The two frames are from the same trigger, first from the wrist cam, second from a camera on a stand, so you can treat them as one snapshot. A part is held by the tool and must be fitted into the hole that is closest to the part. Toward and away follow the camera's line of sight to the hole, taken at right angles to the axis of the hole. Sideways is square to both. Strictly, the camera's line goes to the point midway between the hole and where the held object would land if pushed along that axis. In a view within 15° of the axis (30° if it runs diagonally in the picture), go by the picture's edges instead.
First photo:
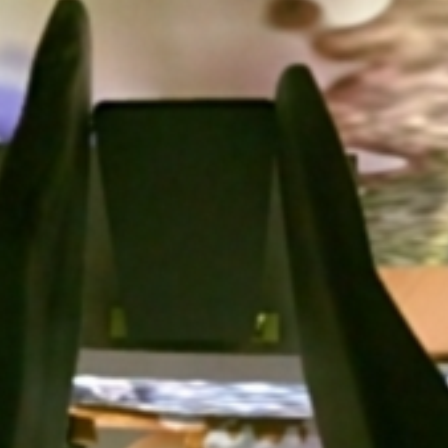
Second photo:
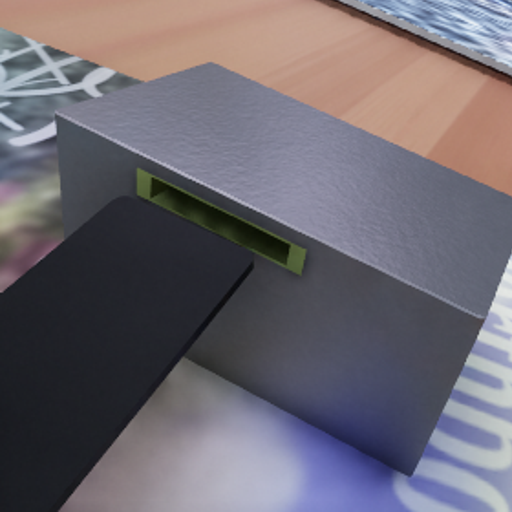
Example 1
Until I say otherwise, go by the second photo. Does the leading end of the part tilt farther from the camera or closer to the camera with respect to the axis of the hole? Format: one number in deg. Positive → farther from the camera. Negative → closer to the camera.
-12.1

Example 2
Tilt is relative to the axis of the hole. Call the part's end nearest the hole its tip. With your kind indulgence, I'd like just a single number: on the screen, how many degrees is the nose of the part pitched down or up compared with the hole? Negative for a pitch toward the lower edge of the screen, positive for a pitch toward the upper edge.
+11.5°

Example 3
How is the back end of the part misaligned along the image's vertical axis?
Tilted down

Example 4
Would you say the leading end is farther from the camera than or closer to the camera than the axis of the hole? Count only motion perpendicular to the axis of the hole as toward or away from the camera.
Closer

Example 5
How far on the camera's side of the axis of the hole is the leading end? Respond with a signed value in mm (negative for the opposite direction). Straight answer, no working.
3

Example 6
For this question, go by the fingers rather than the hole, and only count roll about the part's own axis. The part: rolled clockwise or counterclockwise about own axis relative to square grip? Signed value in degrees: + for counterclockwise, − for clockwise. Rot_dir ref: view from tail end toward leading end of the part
-0.2

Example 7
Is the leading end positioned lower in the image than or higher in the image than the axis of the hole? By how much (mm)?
Higher, 2 mm

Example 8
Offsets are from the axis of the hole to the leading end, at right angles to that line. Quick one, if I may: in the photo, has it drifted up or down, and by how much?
Up, 2 mm

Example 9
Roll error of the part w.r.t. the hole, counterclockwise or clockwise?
Counterclockwise

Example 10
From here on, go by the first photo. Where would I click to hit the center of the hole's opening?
(194, 325)

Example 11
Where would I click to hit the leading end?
(193, 336)

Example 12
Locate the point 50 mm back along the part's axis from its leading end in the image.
(187, 180)

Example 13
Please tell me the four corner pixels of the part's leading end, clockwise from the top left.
(129, 332), (256, 330), (257, 339), (129, 341)

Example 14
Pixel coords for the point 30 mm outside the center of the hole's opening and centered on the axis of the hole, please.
(197, 289)

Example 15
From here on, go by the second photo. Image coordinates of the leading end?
(190, 225)

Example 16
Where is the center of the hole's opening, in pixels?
(218, 220)

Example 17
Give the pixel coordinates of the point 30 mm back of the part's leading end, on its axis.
(15, 401)

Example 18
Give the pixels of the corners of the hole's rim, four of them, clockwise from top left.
(151, 176), (290, 244), (286, 265), (150, 198)

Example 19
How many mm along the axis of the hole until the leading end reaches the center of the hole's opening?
7 mm

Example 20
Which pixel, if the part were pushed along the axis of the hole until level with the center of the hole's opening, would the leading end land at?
(221, 204)

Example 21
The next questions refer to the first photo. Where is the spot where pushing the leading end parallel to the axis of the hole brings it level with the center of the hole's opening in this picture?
(192, 343)

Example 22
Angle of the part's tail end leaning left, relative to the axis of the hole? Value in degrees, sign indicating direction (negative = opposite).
1.6
